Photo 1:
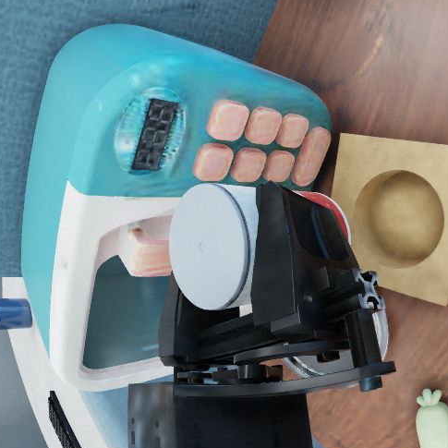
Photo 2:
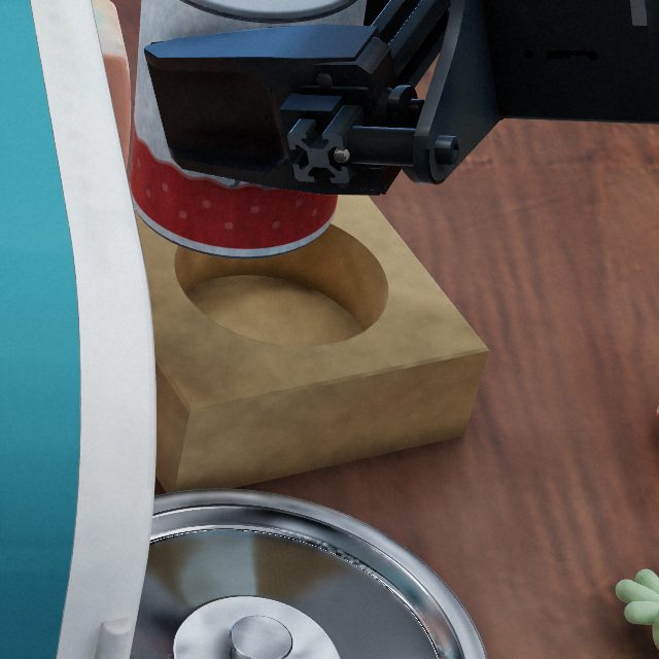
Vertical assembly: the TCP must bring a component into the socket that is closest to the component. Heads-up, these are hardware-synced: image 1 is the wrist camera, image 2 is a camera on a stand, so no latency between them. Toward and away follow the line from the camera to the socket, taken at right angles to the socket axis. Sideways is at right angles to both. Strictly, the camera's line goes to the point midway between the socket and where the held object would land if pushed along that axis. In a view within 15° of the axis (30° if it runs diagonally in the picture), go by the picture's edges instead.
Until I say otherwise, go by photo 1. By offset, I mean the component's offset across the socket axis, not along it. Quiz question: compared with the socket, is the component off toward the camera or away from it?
Away from it
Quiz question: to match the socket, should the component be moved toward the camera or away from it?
Toward it
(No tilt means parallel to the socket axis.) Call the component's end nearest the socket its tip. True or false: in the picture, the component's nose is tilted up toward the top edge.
False
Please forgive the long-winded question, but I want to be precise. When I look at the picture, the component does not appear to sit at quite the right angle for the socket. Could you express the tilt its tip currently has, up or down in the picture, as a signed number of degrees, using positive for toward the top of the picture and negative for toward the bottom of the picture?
-4°
